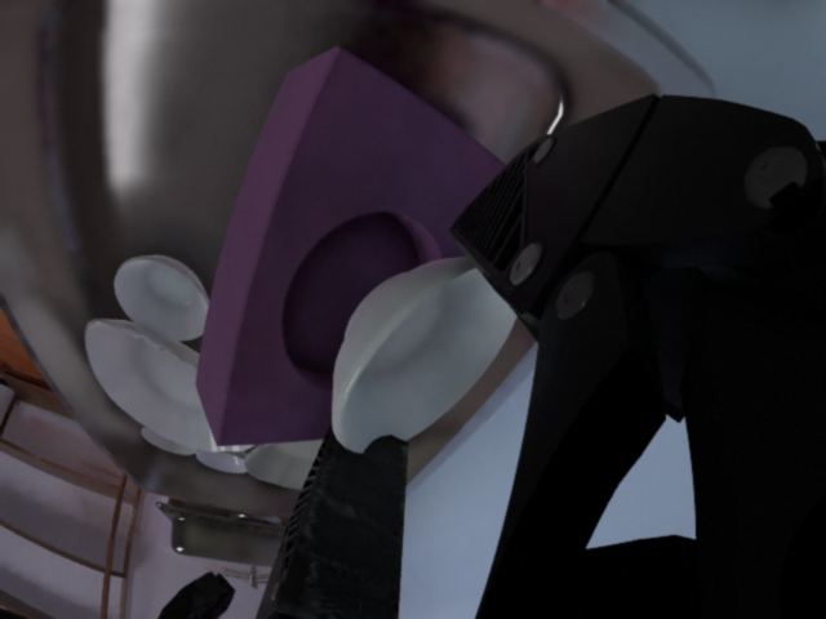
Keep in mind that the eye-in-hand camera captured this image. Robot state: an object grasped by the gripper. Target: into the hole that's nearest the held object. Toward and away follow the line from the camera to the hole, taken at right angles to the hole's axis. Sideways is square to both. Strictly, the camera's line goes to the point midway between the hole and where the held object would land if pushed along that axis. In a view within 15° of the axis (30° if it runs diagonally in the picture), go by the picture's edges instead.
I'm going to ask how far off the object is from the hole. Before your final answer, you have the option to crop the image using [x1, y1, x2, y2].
[130, 110, 500, 480]
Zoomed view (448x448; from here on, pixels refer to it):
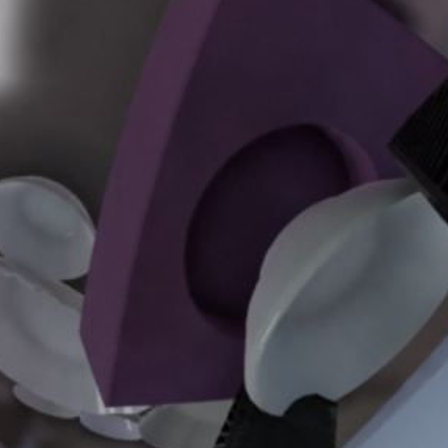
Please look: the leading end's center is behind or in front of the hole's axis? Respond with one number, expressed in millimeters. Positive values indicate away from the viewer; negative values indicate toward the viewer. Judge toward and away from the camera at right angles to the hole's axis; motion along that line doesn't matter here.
3
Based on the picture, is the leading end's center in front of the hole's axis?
no
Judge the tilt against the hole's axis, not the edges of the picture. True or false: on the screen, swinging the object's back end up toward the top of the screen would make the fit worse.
False
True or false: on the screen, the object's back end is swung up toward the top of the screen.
False
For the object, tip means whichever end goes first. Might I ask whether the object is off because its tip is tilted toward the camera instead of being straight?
Yes
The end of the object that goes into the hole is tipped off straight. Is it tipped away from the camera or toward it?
toward
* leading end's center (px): [317, 254]
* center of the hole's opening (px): [296, 242]
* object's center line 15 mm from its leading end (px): [355, 290]
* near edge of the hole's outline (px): [207, 184]
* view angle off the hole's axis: 42°
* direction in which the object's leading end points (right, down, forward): [-0.65, -0.56, 0.51]
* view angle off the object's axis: 58°
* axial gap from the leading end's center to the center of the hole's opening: 6 mm
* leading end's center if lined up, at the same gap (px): [309, 250]
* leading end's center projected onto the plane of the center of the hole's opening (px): [303, 246]
